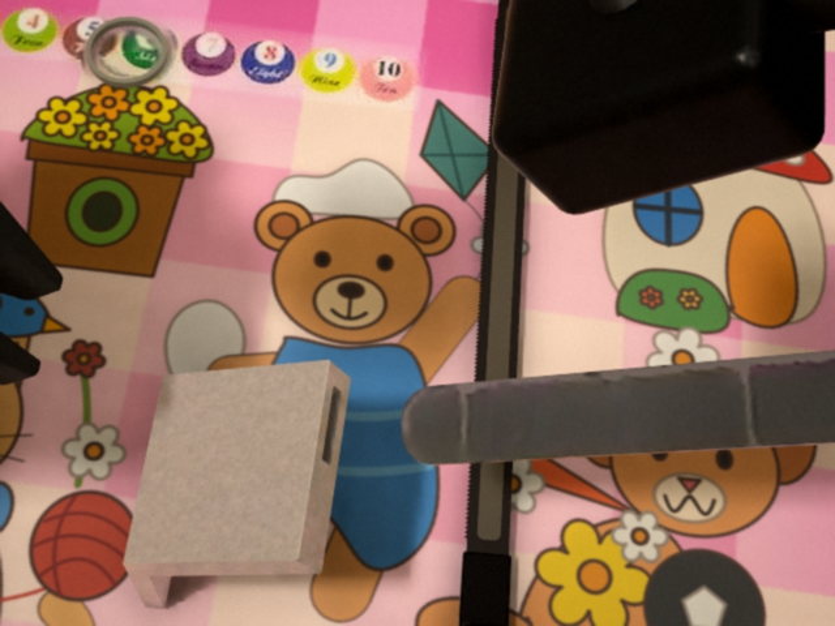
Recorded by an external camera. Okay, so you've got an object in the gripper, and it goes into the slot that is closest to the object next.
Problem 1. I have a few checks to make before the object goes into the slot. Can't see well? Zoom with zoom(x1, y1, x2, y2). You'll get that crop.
zoom(230, 146, 710, 626)
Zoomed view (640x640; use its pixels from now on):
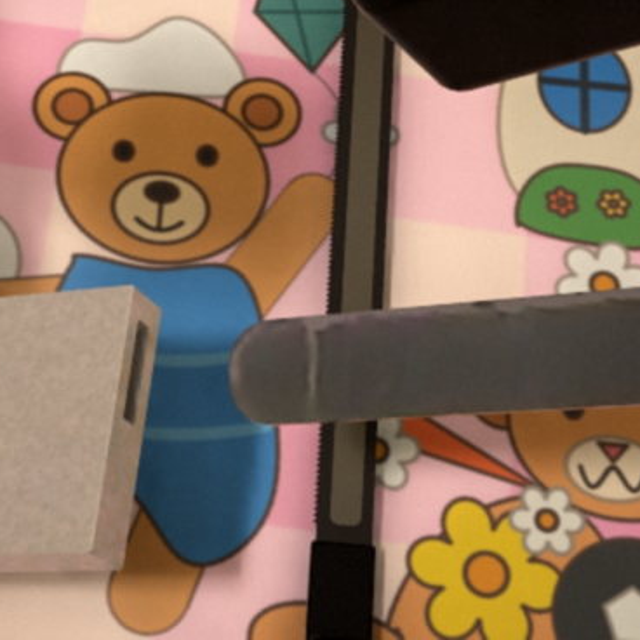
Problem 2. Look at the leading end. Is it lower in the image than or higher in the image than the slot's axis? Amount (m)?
0.0016 m lower
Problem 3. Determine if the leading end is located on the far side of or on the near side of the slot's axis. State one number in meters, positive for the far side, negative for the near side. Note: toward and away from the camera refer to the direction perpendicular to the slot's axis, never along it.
0.0021
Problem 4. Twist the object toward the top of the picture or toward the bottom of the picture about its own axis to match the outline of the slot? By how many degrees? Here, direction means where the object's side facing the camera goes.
15° up
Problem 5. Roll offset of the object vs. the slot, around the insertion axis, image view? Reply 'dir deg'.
ccw 15
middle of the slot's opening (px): [136, 372]
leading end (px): [232, 374]
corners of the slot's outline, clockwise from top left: [138, 318], [149, 327], [134, 426], [123, 418]
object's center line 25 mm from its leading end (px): [356, 365]
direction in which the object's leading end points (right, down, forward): [-0.89, 0.10, 0.45]
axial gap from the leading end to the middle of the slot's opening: 0.0190 m
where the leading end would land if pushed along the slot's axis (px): [142, 380]
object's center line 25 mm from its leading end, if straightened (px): [357, 365]
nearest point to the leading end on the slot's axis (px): [226, 365]
